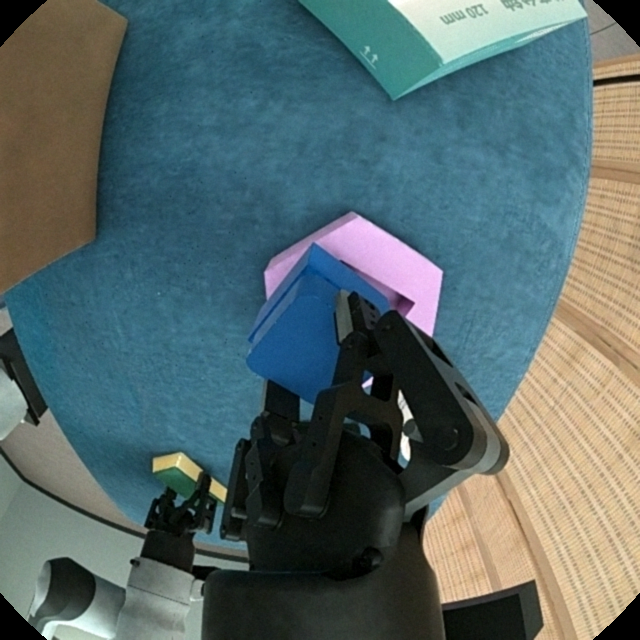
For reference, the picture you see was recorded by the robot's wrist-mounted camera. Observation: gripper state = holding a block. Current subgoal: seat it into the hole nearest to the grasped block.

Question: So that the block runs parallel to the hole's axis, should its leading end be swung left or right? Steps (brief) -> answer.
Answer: Leading end at (322, 303)
50 mm back along its center line: (318, 348)
If it were straight, that would be at (324, 341)
The difference has a component of 7.9 px left
At about 1.79 px/mm, that's 7.9 / 1.79 = 4.4 mm
Its back end leans asin(4.4 / 50) = 5° that way, so its leading end points right
Answer: Left
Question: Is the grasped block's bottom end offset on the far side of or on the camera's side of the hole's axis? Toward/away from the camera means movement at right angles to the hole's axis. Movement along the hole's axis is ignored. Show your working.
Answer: Leading end at (322, 303), hole at (355, 318)
Gap along the axis ≈ 15.8 mm
Pushed straight in, it lands at (322, 295)
Its miss has a component of 28.6 px towards the camera
Scale that way ≈ 1.18 px/mm
Offset = 28.6 / 1.18 = 24.2 mm
Answer: Camera's side
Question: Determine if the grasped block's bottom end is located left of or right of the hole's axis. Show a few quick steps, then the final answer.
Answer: Leading end at (322, 303), hole at (355, 318)
Gap along the axis ≈ 15.8 mm
Pushed straight in, it lands at (322, 295)
Its miss has a component of 28.7 px left
Scale that way ≈ 1.3 px/mm
Offset = 28.7 / 1.3 = 22.1 mm
Answer: Left
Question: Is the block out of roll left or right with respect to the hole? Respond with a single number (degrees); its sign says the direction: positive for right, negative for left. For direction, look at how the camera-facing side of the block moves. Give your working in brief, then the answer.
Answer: Across its leading end, its midline runs from (284, 277) to (357, 328)
Matched to the hole, that would run from (281, 282) to (361, 323)
So it's rolled about 8° right
Answer: 8
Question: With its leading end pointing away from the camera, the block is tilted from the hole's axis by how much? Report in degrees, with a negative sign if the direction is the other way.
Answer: -5
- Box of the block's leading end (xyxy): [260, 241, 388, 354]
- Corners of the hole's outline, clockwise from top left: (339, 258), (415, 302), (367, 367), (294, 334)
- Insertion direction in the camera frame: [-0.01, -0.46, 0.89]
